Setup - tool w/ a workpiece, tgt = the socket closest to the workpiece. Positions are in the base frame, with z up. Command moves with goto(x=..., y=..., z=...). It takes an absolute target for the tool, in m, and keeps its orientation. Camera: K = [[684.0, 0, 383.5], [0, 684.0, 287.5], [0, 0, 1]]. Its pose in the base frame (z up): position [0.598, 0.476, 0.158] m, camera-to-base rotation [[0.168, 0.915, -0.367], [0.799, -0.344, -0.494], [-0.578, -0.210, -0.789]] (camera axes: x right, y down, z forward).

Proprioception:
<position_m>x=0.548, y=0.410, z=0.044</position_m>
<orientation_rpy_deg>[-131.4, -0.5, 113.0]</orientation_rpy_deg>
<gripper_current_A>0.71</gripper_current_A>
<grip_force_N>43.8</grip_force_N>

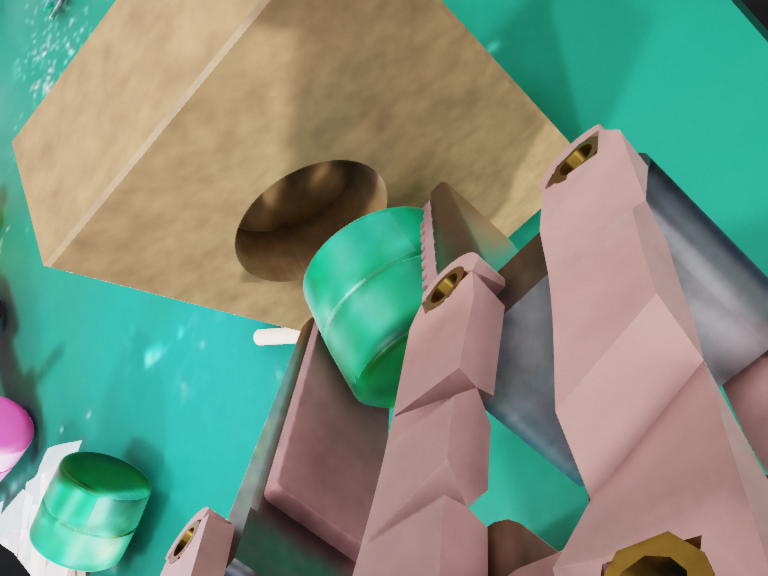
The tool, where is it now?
x=0.548, y=0.410, z=0.044
